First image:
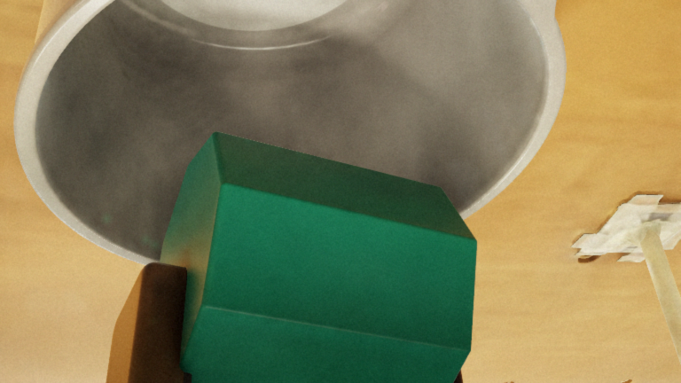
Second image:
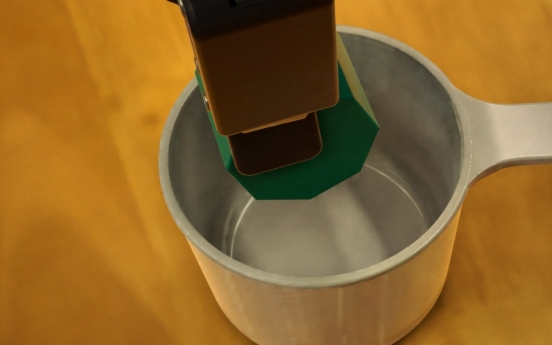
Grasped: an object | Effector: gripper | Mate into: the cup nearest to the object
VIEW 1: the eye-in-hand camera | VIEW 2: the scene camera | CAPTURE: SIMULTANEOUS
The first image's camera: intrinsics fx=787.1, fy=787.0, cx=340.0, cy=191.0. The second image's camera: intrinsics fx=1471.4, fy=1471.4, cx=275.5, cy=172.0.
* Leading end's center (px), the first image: (315, 174)
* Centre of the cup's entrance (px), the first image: (303, 146)
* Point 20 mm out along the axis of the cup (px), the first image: (322, 251)
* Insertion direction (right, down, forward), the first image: [-0.17, -0.81, 0.56]
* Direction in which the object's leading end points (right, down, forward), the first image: [0.10, -0.94, 0.33]
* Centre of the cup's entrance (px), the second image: (314, 147)
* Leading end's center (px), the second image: (316, 136)
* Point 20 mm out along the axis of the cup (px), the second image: (309, 104)
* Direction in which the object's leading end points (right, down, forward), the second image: [0.45, 0.51, 0.73]
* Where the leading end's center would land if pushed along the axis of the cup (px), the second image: (317, 149)
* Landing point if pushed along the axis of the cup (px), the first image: (309, 145)

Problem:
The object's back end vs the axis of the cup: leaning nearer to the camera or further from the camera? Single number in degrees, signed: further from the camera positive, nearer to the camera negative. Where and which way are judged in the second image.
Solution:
3

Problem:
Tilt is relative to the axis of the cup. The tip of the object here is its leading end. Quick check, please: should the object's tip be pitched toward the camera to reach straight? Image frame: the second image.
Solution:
No

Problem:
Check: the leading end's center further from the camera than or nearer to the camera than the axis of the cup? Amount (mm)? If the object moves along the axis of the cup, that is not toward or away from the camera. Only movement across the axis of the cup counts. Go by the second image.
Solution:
Nearer, 0.9 mm

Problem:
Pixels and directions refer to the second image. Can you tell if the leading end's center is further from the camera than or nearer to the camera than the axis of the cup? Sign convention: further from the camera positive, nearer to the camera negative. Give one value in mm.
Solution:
-0.9

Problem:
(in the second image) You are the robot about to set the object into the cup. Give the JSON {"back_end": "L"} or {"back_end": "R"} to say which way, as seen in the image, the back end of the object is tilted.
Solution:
{"back_end": "L"}

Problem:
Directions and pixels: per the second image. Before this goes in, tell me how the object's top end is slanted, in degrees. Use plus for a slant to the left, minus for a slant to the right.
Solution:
+22°

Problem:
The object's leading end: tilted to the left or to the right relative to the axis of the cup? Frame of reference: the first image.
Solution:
Right

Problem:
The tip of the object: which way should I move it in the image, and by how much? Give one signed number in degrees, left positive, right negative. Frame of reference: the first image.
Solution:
16°

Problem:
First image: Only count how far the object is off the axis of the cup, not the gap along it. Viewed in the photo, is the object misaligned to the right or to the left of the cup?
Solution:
Right

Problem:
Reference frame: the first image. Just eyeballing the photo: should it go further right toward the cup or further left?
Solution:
It should go further left.
